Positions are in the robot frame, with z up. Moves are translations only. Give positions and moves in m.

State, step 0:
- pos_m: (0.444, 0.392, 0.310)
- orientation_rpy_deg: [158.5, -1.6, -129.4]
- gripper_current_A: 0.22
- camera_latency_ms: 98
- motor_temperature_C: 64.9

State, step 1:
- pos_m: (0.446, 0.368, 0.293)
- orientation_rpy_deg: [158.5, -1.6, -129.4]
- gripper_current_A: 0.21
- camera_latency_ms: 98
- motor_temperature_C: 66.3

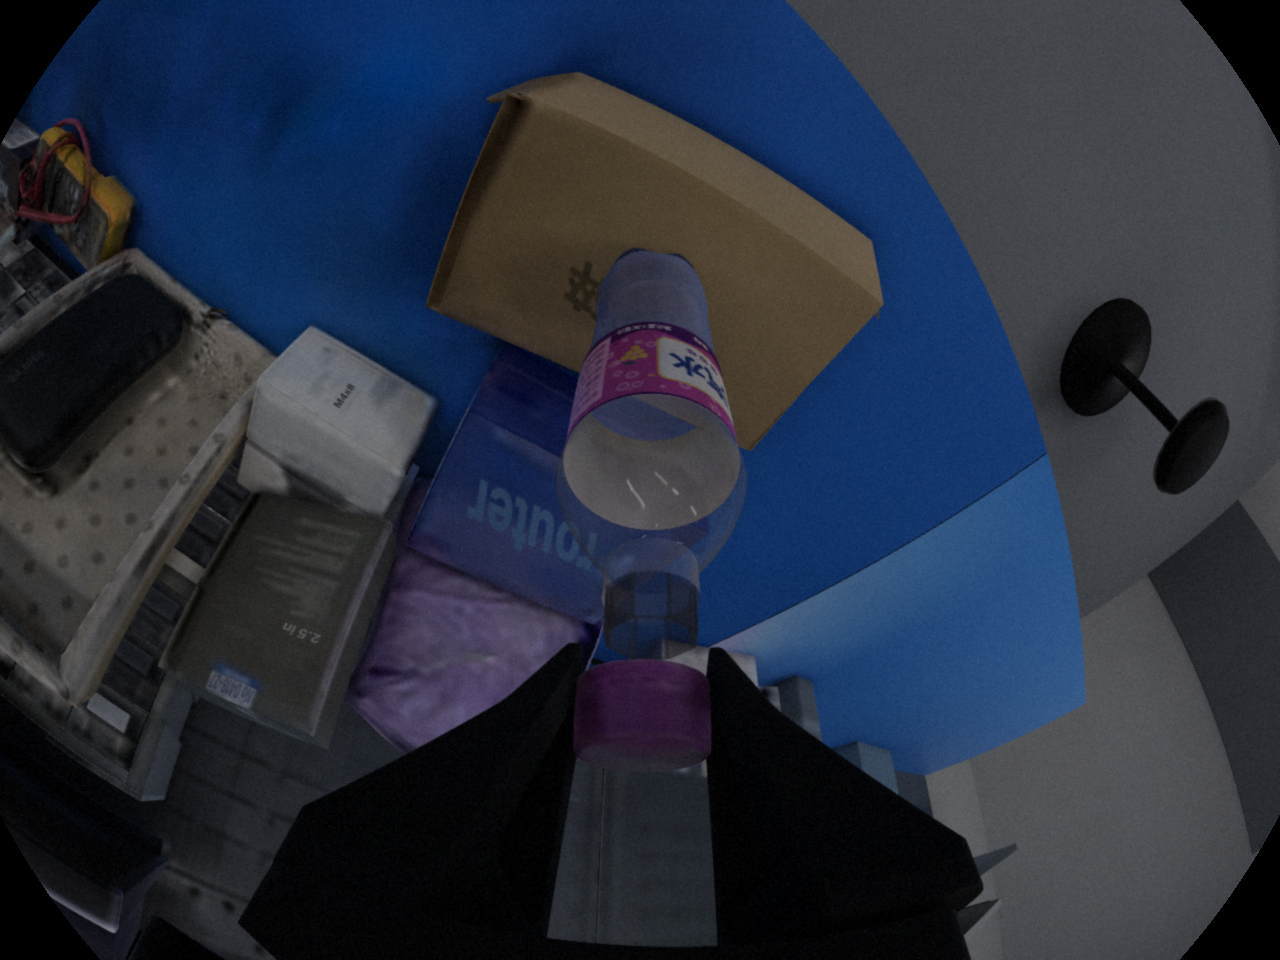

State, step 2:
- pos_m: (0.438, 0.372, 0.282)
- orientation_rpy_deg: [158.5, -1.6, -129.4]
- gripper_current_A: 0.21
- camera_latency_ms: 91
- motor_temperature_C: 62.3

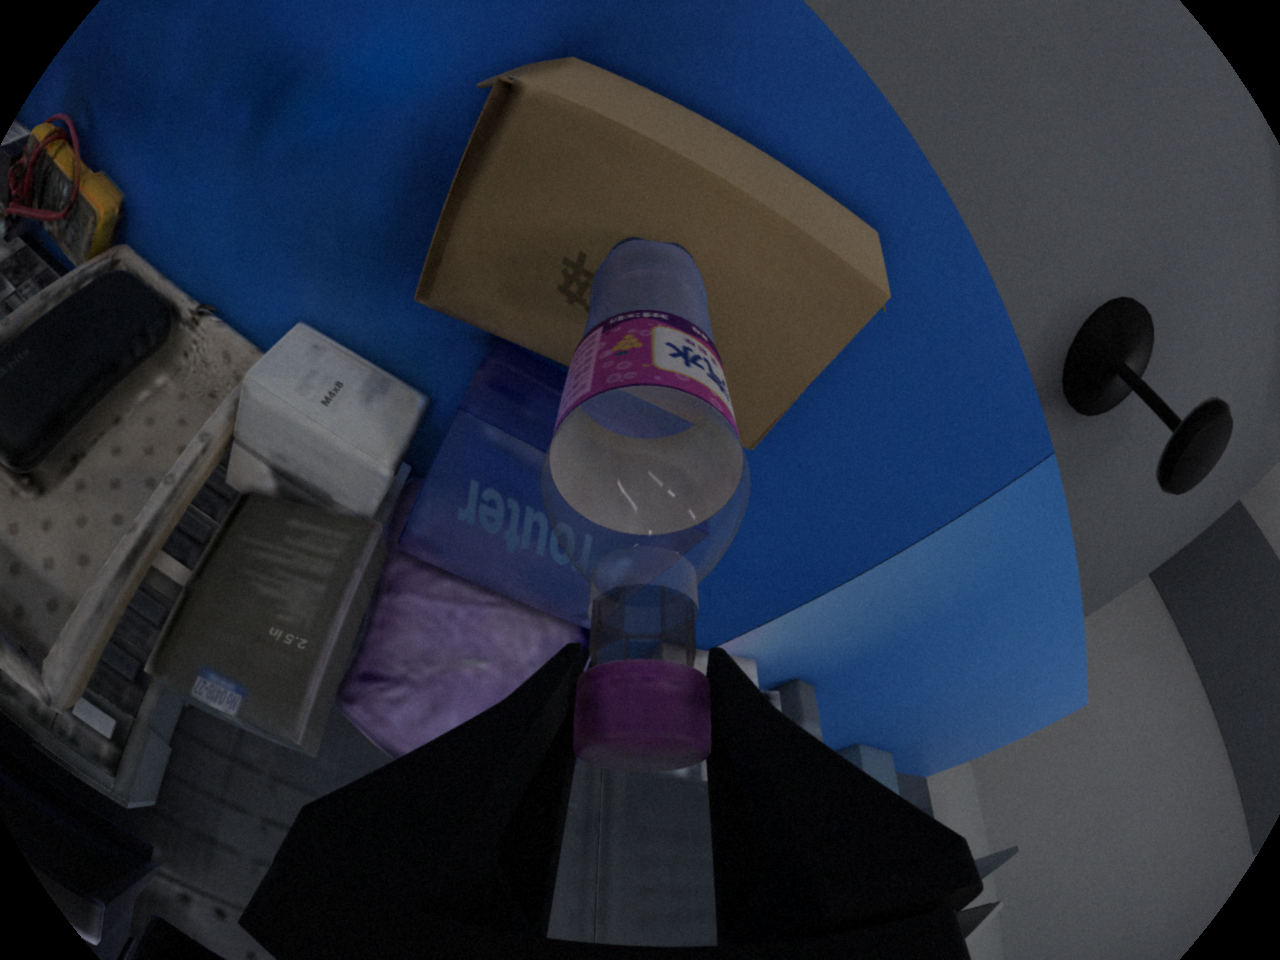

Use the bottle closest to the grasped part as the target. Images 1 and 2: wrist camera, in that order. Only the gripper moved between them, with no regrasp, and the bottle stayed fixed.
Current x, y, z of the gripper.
(0.438, 0.372, 0.282)
